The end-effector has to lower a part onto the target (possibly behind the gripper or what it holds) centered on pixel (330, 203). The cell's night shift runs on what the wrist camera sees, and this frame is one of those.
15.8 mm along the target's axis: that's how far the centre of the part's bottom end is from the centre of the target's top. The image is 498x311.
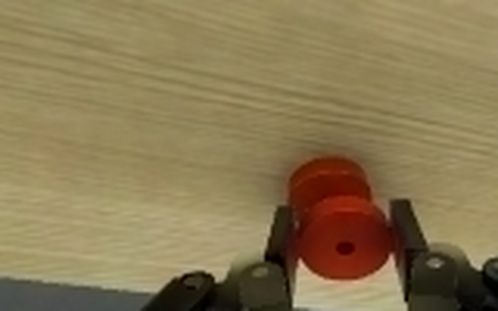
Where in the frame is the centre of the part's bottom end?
(343, 231)

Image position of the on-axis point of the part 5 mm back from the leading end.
(344, 240)

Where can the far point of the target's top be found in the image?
(335, 230)

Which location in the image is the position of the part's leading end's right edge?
(389, 226)

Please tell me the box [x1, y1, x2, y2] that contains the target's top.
[287, 172, 373, 230]

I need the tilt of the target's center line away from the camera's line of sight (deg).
48°

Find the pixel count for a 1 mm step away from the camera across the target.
1.6

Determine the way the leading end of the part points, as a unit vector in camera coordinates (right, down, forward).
[0.00, -0.54, 0.84]

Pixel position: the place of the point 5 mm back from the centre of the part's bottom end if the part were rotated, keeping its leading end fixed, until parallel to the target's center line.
(345, 241)

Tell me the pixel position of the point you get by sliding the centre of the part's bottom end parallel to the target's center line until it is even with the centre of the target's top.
(339, 202)

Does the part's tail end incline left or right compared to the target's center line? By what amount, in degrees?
left, 3°

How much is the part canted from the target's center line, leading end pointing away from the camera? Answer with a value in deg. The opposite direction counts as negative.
11

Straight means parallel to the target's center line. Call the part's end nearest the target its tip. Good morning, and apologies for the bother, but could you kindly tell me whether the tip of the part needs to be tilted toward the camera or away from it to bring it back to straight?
Toward
